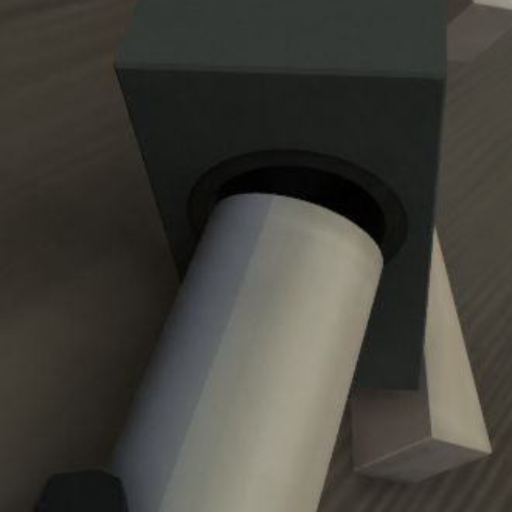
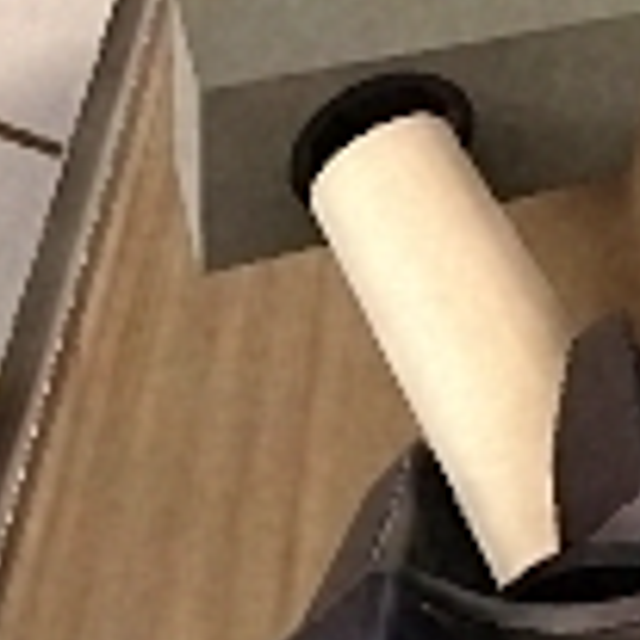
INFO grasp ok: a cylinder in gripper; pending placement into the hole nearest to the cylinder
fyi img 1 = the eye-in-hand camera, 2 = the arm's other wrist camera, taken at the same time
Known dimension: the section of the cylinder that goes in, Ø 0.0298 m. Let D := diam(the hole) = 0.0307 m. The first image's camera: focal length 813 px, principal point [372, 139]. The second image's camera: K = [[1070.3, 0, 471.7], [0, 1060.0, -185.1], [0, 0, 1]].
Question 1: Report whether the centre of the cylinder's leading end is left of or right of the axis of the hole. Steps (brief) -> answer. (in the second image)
Leading end at [381, 164], hole at [385, 148]
Gap along the axis ≈ 4.6 mm
Pushed straight in, it lands at [373, 147]
Its miss has a component of 10.3 px left
Scale that way ≈ 5.24 px/mm
Offset = 10.3 / 5.24 = 2.0 mm
=> left
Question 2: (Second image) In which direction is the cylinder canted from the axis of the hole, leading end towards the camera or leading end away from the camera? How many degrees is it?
15 degrees towards
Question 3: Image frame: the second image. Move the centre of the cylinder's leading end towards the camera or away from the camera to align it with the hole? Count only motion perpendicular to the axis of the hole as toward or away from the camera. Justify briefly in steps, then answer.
The second image: leading end at [381, 164], hole at [385, 148]
The first image: leading end at [298, 237], hole at [297, 224]
Let g be the gap along the axis, d the offset away from the second image's camera, and s the offset to the right in the second image
s ≈ -2.0 mm
In the second image it looks 2.3 mm out along the axis: 0.75 g + 0.66 d = 2.3
In the first image it looks 0.5 mm across the axis (right is positive): -0.87 d + 0.49 s = 0.5
Solving: g = 4.6 mm, d = -1.7 mm
=> away
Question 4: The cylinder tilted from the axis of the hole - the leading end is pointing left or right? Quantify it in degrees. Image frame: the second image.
5 degrees left
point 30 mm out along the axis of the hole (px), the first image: [274, 386]
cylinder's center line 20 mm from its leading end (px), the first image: [259, 351]
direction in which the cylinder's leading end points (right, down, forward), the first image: [0.25, -0.81, 0.53]
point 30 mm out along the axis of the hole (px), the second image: [439, 269]
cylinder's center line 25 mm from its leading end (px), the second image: [444, 278]
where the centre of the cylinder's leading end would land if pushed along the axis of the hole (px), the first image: [301, 215]
